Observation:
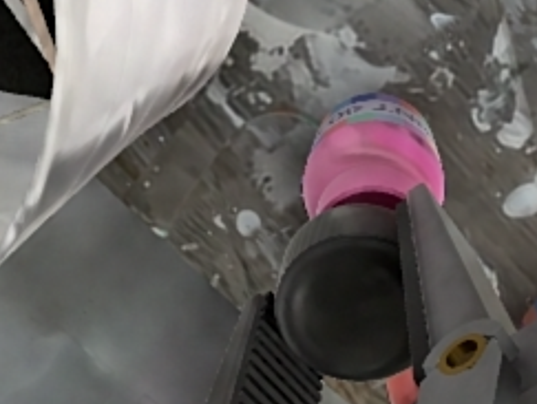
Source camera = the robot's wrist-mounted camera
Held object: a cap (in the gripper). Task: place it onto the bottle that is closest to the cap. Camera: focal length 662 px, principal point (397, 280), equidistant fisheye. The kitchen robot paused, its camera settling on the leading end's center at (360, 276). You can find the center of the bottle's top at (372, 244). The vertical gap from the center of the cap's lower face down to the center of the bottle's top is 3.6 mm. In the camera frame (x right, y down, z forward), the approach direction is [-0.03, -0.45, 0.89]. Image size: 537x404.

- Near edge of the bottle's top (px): (375, 184)
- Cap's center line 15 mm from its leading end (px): (359, 310)
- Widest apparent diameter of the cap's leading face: 157 px
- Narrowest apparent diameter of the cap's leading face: 139 px
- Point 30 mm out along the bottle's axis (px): (371, 309)
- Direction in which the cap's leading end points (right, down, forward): [-0.04, -0.46, 0.89]
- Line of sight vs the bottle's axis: 24°

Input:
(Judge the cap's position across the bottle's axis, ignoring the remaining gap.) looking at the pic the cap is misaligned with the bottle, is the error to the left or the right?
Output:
to the left

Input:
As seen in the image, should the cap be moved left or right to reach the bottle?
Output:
Right

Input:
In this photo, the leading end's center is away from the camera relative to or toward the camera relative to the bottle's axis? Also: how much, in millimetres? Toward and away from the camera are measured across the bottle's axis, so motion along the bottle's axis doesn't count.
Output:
Away, 7 mm

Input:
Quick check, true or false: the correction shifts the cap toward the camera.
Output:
True
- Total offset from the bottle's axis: 7 mm
